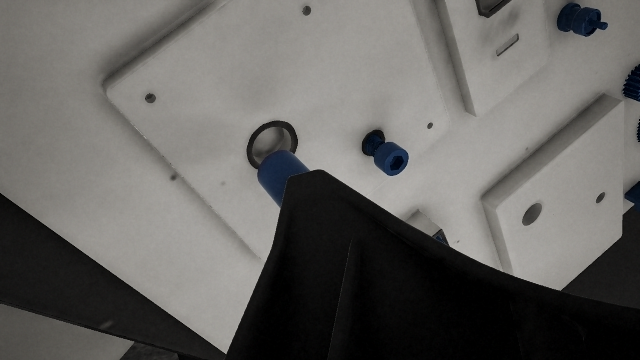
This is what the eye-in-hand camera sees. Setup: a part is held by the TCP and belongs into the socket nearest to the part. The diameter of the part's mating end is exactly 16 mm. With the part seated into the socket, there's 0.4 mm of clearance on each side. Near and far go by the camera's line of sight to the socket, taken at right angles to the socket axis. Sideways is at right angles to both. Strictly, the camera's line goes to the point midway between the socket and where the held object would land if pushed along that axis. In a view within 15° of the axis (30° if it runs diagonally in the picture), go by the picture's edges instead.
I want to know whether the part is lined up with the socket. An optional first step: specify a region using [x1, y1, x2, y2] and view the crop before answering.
[200, 90, 330, 220]
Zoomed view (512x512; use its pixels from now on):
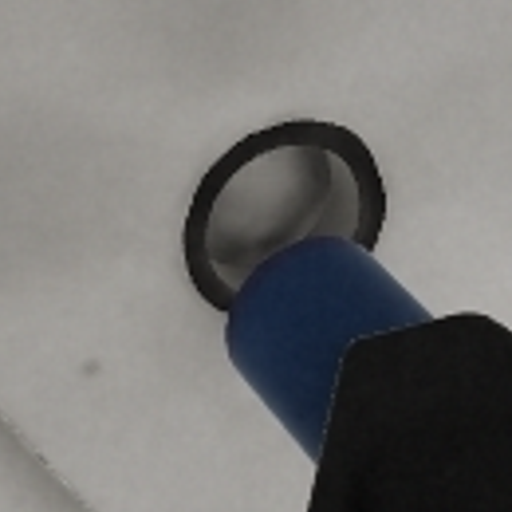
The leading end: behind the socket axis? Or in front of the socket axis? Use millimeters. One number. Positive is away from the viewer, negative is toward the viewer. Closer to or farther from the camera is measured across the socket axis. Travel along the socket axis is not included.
-5.6
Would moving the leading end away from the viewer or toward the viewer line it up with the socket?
Away
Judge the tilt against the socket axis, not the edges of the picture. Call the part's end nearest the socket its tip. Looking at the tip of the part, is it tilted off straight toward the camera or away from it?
Toward
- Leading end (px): x=303, y=312
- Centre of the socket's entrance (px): x=286, y=224
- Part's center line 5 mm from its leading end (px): x=329, y=340
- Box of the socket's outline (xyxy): [206, 145, 362, 301]
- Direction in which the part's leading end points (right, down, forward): [-0.52, -0.50, 0.69]
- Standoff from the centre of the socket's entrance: 19.9 mm
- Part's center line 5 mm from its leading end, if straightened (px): x=327, y=338
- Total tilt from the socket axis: 4 degrees
